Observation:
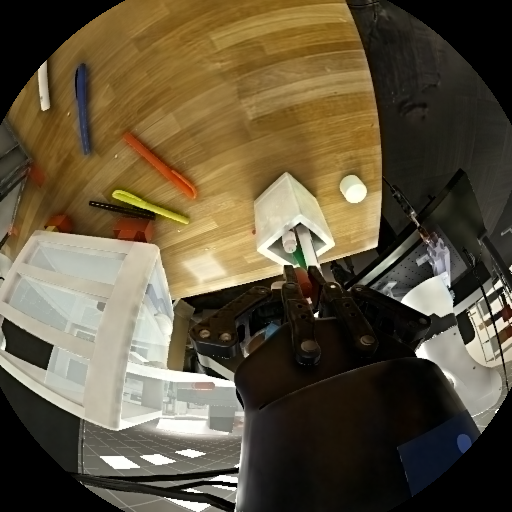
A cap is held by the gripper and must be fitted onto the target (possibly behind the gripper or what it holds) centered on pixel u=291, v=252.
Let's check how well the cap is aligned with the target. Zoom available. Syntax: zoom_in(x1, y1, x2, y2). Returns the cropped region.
zoom_in(250, 230, 350, 330)
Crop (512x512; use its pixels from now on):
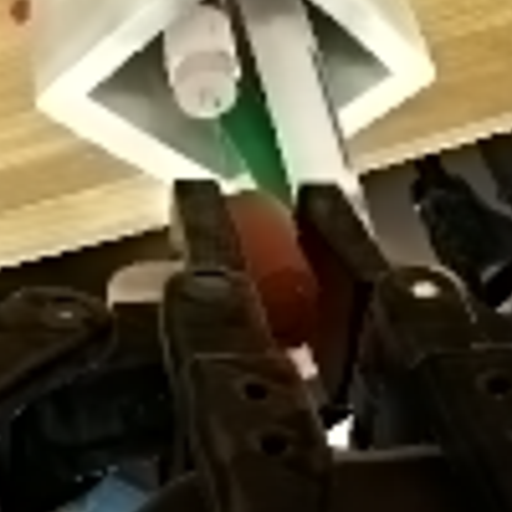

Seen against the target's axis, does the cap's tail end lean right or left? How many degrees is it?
Right, 4.9°

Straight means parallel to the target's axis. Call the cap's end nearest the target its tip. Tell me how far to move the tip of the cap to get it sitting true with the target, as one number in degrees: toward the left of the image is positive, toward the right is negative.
-4.9°

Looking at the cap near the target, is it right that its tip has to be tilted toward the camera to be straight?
Yes

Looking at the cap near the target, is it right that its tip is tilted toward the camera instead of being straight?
No
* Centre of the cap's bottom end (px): [247, 230]
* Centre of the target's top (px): [210, 113]
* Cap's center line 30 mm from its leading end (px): [278, 303]
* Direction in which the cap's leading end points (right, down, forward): [0.04, -0.28, 0.96]
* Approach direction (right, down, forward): [-0.03, -0.76, 0.65]
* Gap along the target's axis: 26.7 mm
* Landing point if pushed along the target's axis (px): [224, 118]
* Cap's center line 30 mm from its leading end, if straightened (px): [274, 380]
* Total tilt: 33.2°
